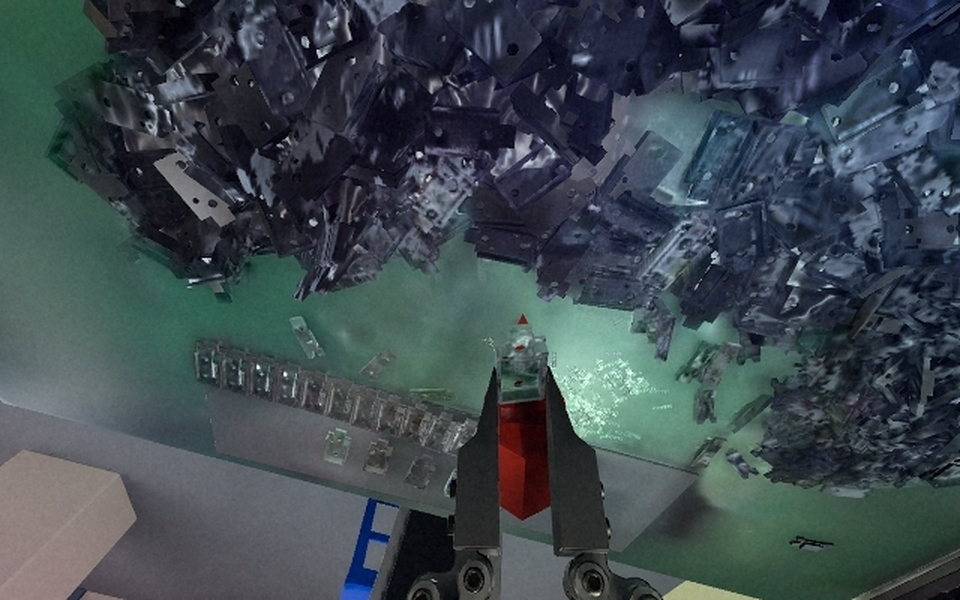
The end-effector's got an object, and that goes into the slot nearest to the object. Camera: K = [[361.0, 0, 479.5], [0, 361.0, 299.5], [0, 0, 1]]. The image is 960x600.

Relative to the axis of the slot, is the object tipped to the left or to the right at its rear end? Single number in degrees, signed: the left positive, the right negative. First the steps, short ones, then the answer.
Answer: Leading end at [519, 395]
30 mm back along its center line: [521, 346]
If it were straight, that would be at [521, 336]
The difference has a component of 0.2 px to the left
At about 2.78 px/mm, that's 0.2 / 2.78 = 0.1 mm
Its rear end leans asin(0.1 / 30) = 0° that way
Answer: 0

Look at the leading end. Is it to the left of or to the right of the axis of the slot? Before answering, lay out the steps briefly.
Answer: Leading end at [519, 395], slot at [524, 416]
Gap along the axis ≈ 8.9 mm
Pushed straight in, it lands at [519, 410]
Its miss has a component of 5.8 px to the left
Scale that way ≈ 2.4 px/mm
Offset = 5.8 / 2.4 = 2.4 mm
Answer: Left

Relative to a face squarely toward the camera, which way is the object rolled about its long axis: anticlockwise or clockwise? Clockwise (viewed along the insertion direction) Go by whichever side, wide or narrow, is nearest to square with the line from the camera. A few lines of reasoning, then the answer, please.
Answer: Across its leading end, its midline runs from [497, 397] to [542, 392]
Square to the camera, that would run from [497, 394] to [542, 396]
So it's rolled about 12° anticlockwise
Answer: Anticlockwise

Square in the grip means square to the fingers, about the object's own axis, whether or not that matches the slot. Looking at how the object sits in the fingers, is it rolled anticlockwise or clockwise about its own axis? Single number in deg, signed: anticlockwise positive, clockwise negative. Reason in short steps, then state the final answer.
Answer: Across its leading end, its midline runs from [497, 397] to [542, 392]
Square in the fingers, that would run from [497, 395] to [542, 395]
So it's rolled about 7° anticlockwise
Answer: 7

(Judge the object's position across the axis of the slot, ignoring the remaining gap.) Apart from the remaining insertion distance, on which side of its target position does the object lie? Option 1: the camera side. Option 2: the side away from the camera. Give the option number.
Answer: 2

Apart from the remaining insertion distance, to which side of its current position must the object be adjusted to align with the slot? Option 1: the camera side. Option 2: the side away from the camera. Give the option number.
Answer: 1

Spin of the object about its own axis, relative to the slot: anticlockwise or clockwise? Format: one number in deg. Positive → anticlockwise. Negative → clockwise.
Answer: 10

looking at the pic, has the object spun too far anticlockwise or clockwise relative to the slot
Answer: anticlockwise

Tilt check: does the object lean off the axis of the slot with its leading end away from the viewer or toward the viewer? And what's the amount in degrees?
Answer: Away, 10°

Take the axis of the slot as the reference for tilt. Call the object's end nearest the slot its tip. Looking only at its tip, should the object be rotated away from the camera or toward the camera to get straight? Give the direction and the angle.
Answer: Toward the camera, 10°
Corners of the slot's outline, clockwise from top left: [500, 407], [548, 410], [549, 425], [500, 422]
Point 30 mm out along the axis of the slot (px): [527, 360]
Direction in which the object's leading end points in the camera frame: [0.05, 0.76, 0.65]
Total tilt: 10°
